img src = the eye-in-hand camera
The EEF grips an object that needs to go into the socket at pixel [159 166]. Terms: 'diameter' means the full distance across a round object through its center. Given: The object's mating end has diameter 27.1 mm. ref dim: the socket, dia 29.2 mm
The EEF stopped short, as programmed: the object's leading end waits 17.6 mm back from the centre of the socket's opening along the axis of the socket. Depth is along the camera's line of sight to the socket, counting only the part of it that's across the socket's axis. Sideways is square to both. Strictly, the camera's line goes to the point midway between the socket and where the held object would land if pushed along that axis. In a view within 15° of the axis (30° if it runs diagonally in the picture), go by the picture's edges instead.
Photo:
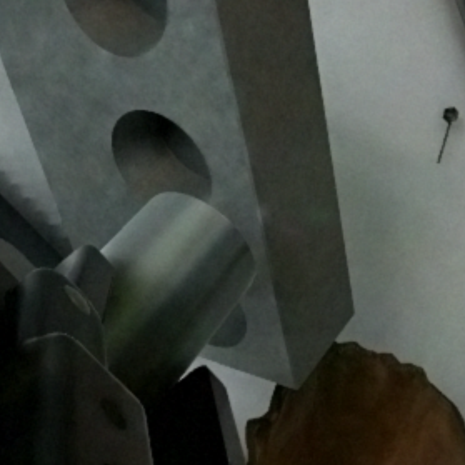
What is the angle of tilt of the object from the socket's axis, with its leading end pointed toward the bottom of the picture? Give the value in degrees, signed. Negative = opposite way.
-4
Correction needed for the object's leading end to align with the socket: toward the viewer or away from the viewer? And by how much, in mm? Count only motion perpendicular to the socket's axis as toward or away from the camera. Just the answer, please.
15 mm away
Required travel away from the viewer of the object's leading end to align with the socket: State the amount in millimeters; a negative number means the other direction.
15
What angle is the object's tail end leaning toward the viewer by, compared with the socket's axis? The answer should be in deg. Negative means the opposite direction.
-5
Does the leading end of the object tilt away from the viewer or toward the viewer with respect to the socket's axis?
toward
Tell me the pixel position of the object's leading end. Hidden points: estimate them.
(200, 241)
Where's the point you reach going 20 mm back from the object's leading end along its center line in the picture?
(142, 309)
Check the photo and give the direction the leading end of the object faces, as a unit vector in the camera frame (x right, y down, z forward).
[0.58, -0.64, 0.50]
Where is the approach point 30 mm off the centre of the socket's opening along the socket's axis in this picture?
(74, 237)
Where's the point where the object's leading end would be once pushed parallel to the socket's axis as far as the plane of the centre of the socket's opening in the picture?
(246, 196)
